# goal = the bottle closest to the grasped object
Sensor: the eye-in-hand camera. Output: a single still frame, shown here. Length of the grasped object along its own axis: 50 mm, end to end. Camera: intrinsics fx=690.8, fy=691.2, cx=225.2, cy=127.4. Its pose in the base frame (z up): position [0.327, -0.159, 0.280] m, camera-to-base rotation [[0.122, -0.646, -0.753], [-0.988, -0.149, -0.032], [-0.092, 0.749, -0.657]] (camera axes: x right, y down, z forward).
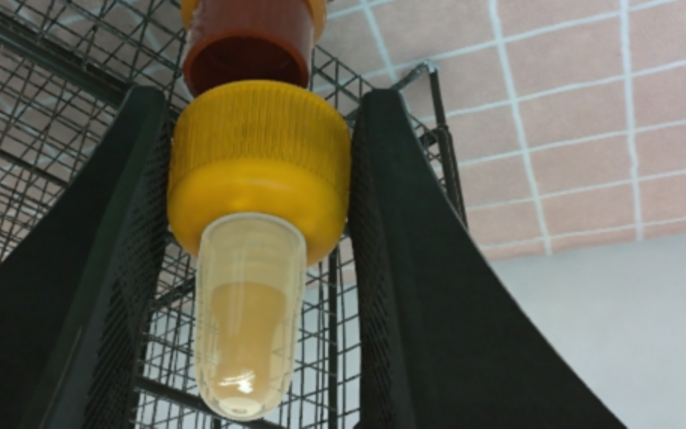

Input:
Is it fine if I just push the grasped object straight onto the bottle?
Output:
No. Tilt the grasped object's back end 2° away from the viewer, pivoting on its leading end. Move the grasped object 4.1 mm to the left and 4.6 mm toward the viewer. Then slide it straight on.
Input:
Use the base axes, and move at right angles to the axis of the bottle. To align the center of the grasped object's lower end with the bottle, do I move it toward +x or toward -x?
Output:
+x
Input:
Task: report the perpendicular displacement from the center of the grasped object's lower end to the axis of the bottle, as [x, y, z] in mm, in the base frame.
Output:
[4.2, 4.5, 0.0]
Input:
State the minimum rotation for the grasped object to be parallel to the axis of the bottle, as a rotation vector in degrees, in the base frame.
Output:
[0, -2, 0]
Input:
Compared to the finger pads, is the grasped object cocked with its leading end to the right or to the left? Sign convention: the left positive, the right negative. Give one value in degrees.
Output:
0
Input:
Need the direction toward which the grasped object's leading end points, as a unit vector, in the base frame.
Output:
[-0.04, 0.00, -1.00]
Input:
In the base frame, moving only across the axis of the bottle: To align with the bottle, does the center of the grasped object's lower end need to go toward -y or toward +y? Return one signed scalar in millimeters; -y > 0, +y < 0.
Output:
-4.5
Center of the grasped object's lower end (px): [261, 143]
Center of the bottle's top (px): [245, 78]
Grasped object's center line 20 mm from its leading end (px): [255, 233]
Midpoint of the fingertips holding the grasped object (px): [262, 131]
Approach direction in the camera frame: [0.09, -0.75, 0.66]
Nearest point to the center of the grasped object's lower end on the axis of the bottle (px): [240, 125]
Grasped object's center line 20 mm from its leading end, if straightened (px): [254, 236]
